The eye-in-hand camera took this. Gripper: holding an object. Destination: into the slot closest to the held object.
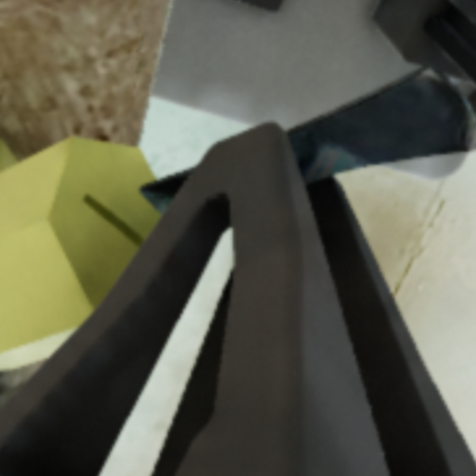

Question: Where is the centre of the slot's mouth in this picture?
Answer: [120, 225]
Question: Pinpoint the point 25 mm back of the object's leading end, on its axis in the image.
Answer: [273, 176]
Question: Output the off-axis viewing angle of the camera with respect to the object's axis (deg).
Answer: 51 deg
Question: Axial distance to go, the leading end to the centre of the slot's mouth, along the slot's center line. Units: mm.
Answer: 5 mm
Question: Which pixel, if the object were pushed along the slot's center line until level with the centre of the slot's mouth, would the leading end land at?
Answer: [147, 225]
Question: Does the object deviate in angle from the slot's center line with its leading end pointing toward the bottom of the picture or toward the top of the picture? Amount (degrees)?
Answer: 0 deg
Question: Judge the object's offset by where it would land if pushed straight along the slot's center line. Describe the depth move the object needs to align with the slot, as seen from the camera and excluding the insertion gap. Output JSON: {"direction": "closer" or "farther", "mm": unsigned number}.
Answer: {"direction": "closer", "mm": 7}
